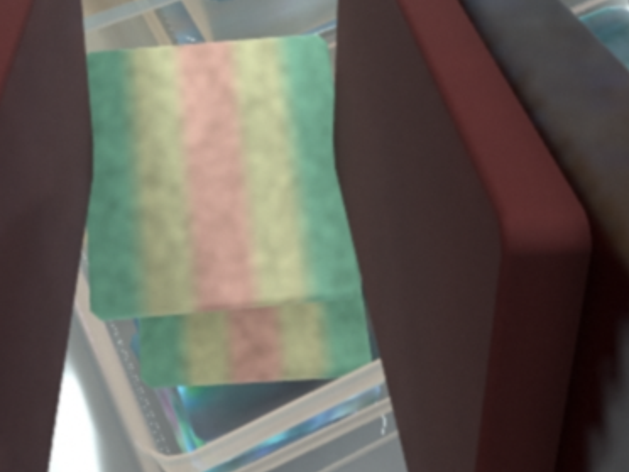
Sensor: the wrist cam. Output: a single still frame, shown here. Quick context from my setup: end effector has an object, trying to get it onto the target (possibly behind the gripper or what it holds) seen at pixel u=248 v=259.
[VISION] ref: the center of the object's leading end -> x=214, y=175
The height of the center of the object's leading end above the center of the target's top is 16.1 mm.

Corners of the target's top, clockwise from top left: x=135, y=163, x=343, y=152, x=375, y=368, x=138, y=382
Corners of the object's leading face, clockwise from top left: x=82, y=62, x=323, y=43, x=358, y=299, x=93, y=323
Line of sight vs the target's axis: 23°
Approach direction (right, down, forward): [0.01, 0.59, 0.81]
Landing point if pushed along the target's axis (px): x=215, y=257
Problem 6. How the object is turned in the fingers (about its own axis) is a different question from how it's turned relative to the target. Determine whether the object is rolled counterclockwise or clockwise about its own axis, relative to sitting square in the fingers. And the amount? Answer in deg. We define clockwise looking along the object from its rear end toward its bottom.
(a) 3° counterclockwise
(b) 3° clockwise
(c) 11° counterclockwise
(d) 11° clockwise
a
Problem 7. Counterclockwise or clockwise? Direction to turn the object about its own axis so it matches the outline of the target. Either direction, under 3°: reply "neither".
neither
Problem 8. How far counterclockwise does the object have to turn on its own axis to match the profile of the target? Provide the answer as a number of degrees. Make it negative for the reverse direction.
-2
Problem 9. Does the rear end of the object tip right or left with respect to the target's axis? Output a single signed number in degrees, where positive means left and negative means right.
-1
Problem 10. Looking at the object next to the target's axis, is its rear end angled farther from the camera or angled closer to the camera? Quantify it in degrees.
14° closer
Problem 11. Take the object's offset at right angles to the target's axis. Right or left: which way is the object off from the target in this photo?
It's off to the left.
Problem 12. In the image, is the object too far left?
Yes
